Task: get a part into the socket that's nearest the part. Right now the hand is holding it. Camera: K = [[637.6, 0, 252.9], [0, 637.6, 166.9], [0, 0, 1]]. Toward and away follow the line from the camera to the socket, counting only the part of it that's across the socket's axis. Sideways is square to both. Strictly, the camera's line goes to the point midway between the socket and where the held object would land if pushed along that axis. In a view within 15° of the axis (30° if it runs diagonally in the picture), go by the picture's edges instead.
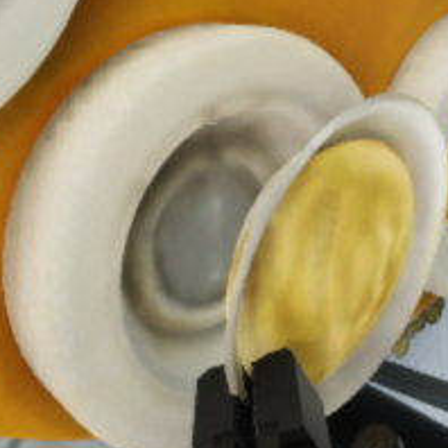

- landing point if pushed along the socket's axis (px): (265, 227)
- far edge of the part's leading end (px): (352, 264)
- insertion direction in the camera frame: [-0.68, -0.21, 0.71]
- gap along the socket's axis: 12.6 mm
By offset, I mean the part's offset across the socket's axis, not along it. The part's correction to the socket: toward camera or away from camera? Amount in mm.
Toward camera, 1.9 mm.
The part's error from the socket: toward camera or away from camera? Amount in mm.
Away from camera, 1.9 mm.
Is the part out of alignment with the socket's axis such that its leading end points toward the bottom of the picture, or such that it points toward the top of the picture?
up
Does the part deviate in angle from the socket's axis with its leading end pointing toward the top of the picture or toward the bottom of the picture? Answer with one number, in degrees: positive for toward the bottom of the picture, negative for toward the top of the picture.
-4
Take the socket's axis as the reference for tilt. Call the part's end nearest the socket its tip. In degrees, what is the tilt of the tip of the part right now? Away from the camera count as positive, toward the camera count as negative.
-6°
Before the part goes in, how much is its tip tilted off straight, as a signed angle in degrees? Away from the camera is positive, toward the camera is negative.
-6°
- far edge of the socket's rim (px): (331, 282)
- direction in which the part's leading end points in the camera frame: [-0.71, -0.30, 0.64]
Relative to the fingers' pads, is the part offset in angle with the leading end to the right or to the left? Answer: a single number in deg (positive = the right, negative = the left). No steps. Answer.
-43
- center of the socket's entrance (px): (250, 250)
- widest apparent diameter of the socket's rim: 301 px
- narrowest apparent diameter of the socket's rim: 205 px
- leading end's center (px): (304, 243)
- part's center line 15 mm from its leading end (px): (358, 269)
